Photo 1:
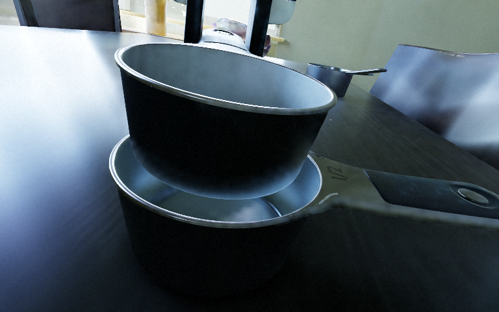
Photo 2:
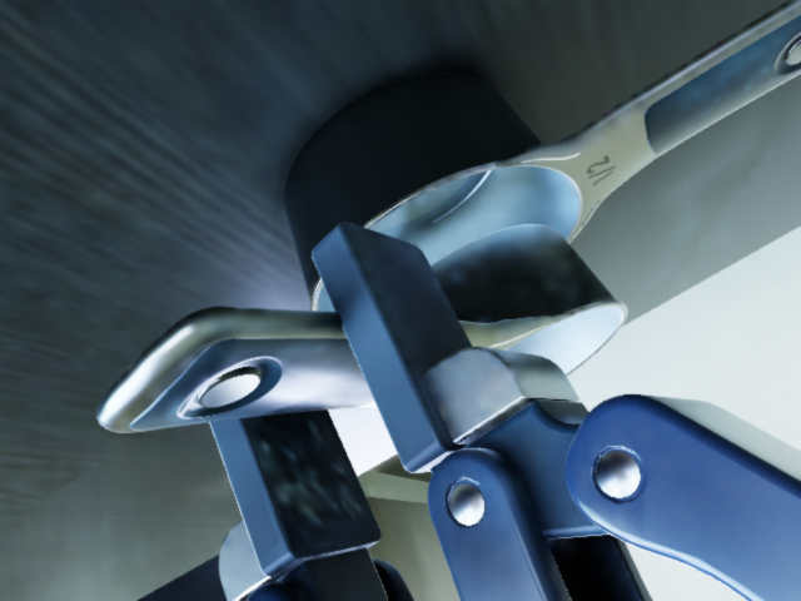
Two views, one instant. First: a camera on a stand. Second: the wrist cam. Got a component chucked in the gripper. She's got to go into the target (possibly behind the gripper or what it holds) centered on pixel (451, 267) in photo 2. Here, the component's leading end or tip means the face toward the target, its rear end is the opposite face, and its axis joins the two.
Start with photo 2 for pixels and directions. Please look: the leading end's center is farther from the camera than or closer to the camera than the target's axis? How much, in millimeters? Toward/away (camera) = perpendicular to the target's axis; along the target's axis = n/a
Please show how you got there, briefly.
Photo 2: leading end at [465, 291], target at [451, 267]
Photo 1: leading end at [220, 147], target at [224, 154]
Let g be the gap along the axis, d the offset away from photo 2's camera, and s the offset to the right in photo 2
s ≈ 0.2 mm
In photo 2 it looks 6.7 mm out along the axis: 0.89 g + 0.45 d = 6.7
In photo 1 it looks 2.0 mm out along the axis: 0.9 g - 0.43 d - 0.13 s = 2.0
Solving: g = 4.8 mm, d = 5.4 mm
So: farther, 5.4 mm
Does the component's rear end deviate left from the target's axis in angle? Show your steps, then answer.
Leading end at [465, 291]
10 mm back along its center line: [485, 323]
If it were straight, that would be at [482, 324]
The difference has a component of 2.5 px right
At about 4.12 px/mm, that's 2.5 / 4.12 = 0.6 mm
Its rear end leans asin(0.6 / 10) = 3° that way, so its leading end points left
So: no
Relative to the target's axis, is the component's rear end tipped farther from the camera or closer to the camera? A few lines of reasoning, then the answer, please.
If it were straight, the component would be seen about 66° from end-on
It's seen about 69° from end-on
Its rear end leans 69 - 66 = 3° farther from the camera, so its leading end points closer to the camera
So: farther
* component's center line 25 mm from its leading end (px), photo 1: [233, 71]
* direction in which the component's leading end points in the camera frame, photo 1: [-0.20, 0.84, 0.50]
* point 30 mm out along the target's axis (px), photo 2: [507, 372]
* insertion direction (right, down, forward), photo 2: [-0.39, -0.81, 0.44]
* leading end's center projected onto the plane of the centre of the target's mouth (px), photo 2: [457, 275]
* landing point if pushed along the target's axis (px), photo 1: [219, 160]
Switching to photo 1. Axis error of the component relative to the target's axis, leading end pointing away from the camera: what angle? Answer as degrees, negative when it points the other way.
5
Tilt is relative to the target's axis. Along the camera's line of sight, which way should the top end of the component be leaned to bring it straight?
Away from the camera
